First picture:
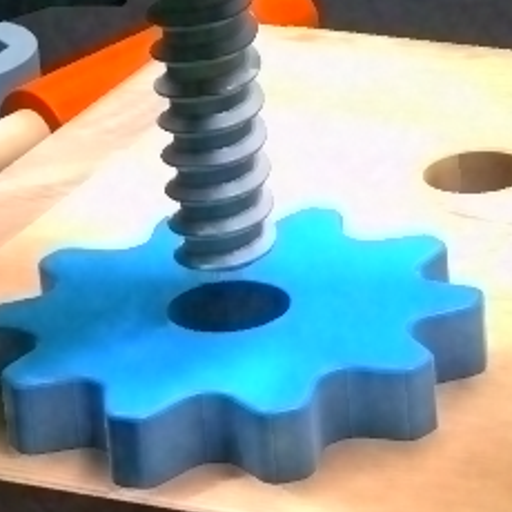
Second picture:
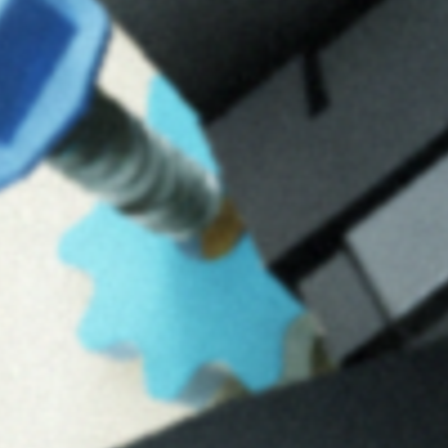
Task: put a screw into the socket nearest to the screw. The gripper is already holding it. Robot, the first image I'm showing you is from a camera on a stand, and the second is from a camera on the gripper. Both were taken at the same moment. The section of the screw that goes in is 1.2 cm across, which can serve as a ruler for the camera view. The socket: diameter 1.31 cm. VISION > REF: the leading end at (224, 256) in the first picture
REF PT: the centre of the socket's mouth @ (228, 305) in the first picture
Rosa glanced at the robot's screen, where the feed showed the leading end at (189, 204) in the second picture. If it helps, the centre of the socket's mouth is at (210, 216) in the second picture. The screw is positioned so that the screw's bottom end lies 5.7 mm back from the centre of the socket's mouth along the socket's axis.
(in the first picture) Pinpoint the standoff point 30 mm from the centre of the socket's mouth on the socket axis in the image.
(204, 43)
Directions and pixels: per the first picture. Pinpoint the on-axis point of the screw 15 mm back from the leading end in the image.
(212, 129)
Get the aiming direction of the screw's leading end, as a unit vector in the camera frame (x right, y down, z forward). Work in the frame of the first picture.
[0.09, 0.85, 0.52]
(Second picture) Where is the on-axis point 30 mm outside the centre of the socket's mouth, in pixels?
(85, 144)
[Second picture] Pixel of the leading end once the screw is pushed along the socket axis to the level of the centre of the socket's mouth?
(210, 215)
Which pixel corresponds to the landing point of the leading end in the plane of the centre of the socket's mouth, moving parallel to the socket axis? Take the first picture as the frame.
(229, 305)
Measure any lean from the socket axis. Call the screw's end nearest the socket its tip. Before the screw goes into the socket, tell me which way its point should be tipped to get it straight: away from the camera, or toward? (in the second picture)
Toward
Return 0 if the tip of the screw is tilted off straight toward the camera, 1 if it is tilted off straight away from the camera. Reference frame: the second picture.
1
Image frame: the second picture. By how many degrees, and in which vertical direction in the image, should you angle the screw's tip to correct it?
3° up
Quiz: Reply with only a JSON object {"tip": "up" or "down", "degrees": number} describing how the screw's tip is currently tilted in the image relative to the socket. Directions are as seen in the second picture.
{"tip": "down", "degrees": 3}
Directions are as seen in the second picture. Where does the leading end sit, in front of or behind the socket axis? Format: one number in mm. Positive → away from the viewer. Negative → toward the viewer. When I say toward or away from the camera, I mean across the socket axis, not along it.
0.1
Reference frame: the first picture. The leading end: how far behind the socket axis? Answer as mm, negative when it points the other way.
0.0
